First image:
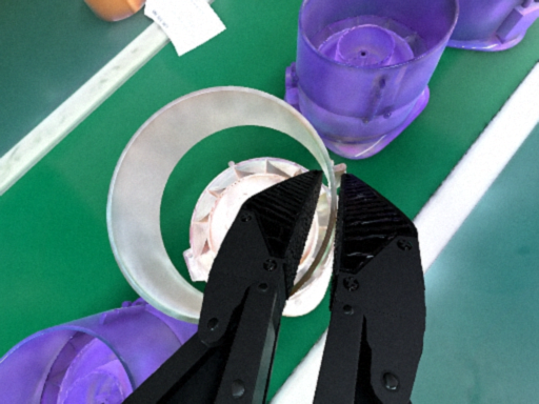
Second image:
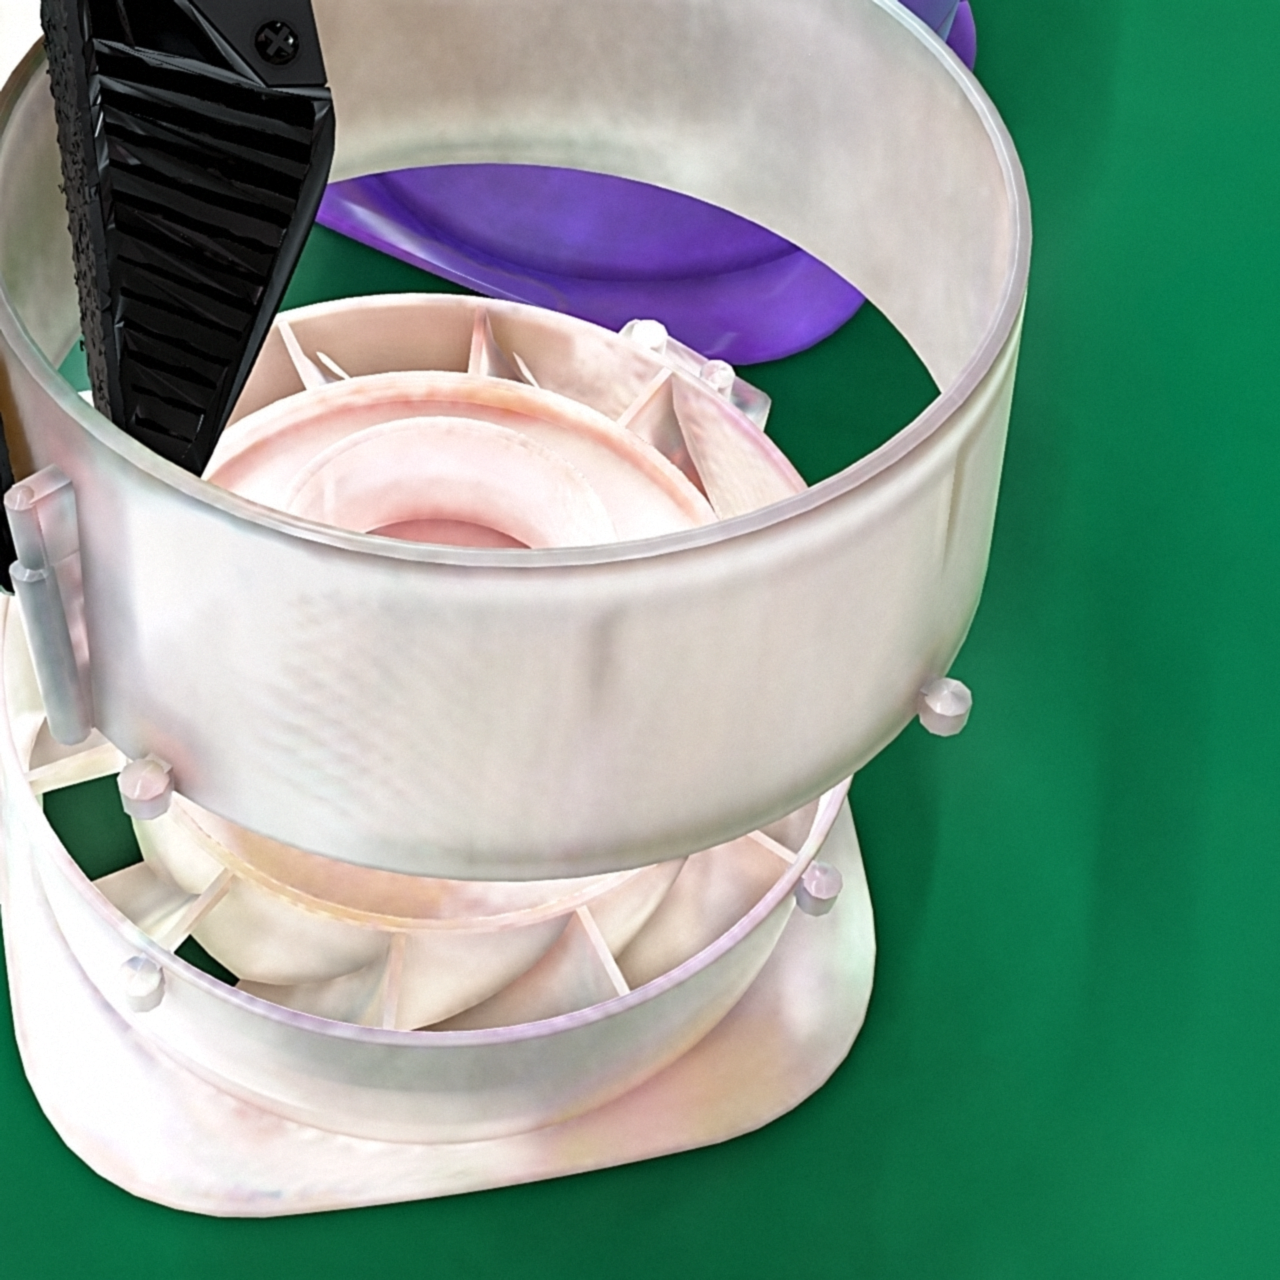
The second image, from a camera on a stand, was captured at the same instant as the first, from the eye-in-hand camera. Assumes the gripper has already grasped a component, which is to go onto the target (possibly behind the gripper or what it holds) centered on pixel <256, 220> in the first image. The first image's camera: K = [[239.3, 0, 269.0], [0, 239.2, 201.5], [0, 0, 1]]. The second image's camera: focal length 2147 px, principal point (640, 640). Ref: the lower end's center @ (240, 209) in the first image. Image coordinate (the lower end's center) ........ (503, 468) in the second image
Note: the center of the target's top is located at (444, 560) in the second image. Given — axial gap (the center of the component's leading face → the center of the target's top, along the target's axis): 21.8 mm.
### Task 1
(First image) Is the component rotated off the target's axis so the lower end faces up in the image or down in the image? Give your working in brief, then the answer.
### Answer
Lower end at (240, 209)
30 mm back along its center line: (225, 202)
If it were straight, that would be at (226, 195)
The difference has a component of 6.9 px down in the image
At about 1.68 px/mm, that's 6.9 / 1.68 = 4.1 mm
Its top leans asin(4.1 / 30) = 8° that way, so its lower end points up in the image
Answer: up
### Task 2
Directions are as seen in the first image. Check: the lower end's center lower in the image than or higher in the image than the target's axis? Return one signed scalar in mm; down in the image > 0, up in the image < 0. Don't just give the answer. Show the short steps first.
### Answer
Lower end at (240, 209), target at (256, 220)
Gap along the axis ≈ 21.8 mm
Pushed straight on, it lands at (248, 216)
Its miss has a component of 3.7 px up in the image
Scale that way ≈ 1.27 px/mm
Offset = 3.7 / 1.27 = 2.9 mm
Answer: -2.9
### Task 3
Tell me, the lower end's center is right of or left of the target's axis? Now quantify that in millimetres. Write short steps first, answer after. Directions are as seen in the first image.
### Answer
Lower end at (240, 209), target at (256, 220)
Gap along the axis ≈ 21.8 mm
Pushed straight on, it lands at (248, 216)
Its miss has a component of 7.8 px left
Scale that way ≈ 1.28 px/mm
Offset = 7.8 / 1.28 = 6.1 mm
Answer: left, 6.1 mm
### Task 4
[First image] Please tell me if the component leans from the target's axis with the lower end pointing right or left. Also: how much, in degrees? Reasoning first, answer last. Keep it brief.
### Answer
Lower end at (240, 209)
30 mm back along its center line: (225, 202)
If it were straight, that would be at (226, 195)
The difference has a component of 1.2 px left
At about 1.7 px/mm, that's 1.2 / 1.7 = 0.7 mm
Its top leans asin(0.7 / 30) = 1° that way, so its lower end points right
Answer: right, 1 deg
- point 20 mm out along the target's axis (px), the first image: (250, 213)
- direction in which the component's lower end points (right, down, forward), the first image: [0.18, 0.16, 0.97]
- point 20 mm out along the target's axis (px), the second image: (450, 476)
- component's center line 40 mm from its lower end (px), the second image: (509, 229)
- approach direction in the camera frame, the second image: [-0.12, 0.51, 0.85]
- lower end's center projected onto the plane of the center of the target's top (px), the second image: (493, 560)
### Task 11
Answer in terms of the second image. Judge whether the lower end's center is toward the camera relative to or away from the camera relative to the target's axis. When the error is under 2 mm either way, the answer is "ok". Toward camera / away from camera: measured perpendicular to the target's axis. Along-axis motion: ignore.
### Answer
ok
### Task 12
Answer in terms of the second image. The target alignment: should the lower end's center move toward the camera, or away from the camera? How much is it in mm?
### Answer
toward, 0.8 mm
